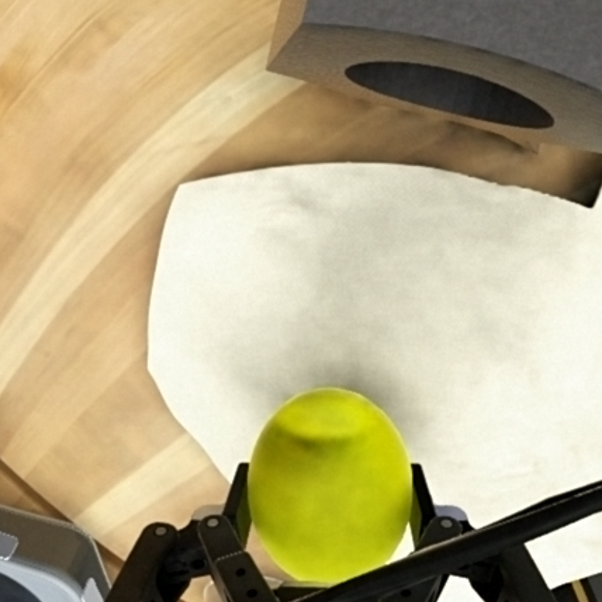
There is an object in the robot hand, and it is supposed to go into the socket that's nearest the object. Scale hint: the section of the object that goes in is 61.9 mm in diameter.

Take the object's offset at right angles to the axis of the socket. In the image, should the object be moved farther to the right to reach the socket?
Yes

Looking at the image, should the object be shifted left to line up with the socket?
No

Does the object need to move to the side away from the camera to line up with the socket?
Yes

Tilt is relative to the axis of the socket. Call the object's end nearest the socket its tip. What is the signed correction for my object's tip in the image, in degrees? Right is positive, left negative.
9.4°

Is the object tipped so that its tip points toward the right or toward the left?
Its tip points toward the left.

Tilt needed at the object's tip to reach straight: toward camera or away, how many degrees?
Away, 7.2°

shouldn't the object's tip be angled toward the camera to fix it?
no

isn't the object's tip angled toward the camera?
yes
